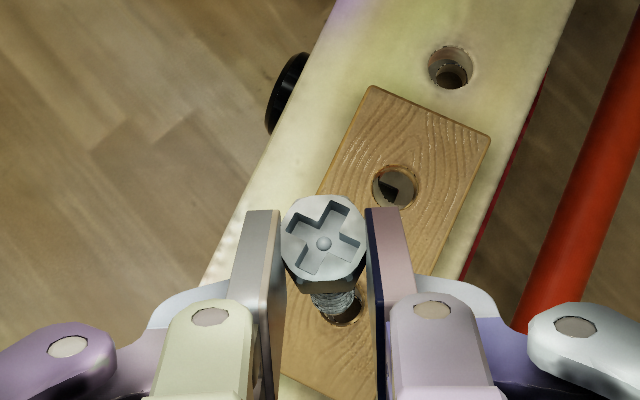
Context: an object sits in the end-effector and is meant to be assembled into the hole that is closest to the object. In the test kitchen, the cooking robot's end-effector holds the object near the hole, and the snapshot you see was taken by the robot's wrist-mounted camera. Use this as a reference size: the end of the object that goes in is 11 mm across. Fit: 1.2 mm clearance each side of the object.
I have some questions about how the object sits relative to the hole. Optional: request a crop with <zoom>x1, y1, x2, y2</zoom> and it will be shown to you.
<zoom>300, 240, 400, 340</zoom>
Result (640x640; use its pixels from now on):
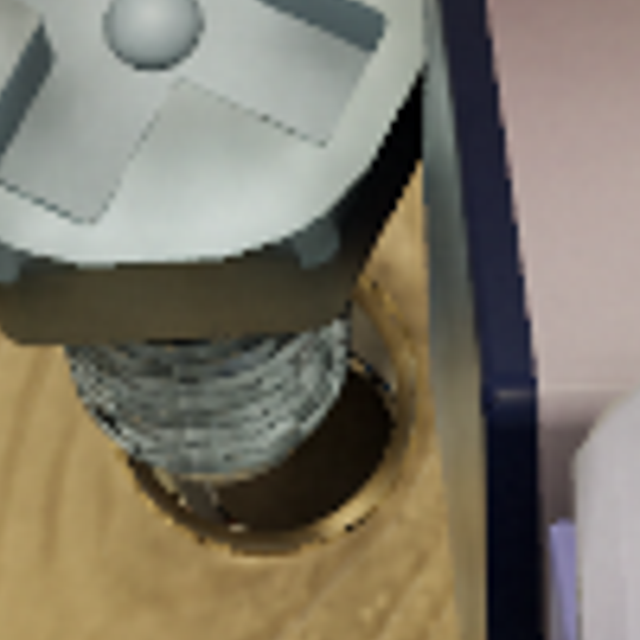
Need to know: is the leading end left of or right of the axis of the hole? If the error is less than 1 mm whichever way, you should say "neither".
Left
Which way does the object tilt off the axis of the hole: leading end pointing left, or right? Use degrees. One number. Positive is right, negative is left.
1.6
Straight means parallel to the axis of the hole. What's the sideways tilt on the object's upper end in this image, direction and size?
Left, 1.6°
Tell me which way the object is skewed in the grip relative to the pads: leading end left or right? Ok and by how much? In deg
Right, 1.4 deg
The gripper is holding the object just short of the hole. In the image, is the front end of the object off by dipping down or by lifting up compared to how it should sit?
down
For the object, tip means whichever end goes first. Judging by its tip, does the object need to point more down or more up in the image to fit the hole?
up
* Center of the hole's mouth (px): [263, 395]
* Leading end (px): [218, 387]
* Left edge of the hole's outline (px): [108, 395]
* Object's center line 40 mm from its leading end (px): [164, 88]
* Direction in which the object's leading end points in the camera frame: [0.06, 0.38, 0.92]
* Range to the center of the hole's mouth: 20.0 cm
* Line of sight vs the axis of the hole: 2.5 deg
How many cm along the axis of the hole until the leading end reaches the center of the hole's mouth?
Can't tell exactly from nearly end-on: about 0.3 to 2.4 cm. A side view would settle it.
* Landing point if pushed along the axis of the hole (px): [223, 400]
